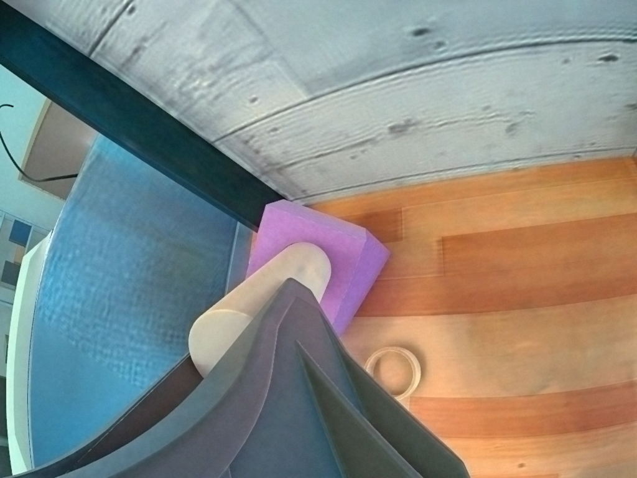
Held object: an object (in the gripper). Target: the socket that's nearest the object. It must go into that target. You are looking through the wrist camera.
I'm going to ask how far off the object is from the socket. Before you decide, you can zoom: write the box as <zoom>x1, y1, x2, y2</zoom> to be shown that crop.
<zoom>250, 220, 350, 320</zoom>
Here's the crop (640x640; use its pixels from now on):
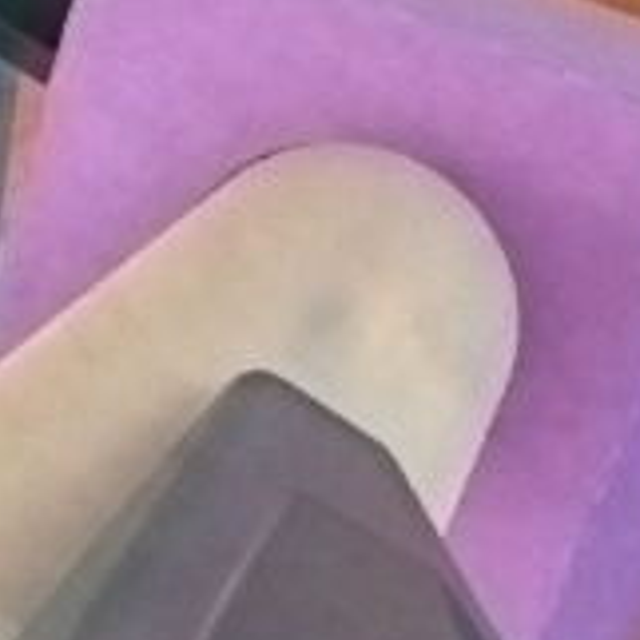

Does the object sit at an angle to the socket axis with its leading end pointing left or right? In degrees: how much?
1° right

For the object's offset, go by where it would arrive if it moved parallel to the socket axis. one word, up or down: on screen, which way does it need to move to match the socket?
down

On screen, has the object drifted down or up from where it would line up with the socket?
Up

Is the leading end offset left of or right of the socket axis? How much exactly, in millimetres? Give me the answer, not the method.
1.3 mm right
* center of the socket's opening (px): (334, 317)
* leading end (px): (345, 313)
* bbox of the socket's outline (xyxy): [161, 144, 511, 482]
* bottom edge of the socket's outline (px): (336, 483)
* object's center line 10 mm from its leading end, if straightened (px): (322, 350)
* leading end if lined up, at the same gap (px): (329, 324)
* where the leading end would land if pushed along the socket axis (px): (349, 306)
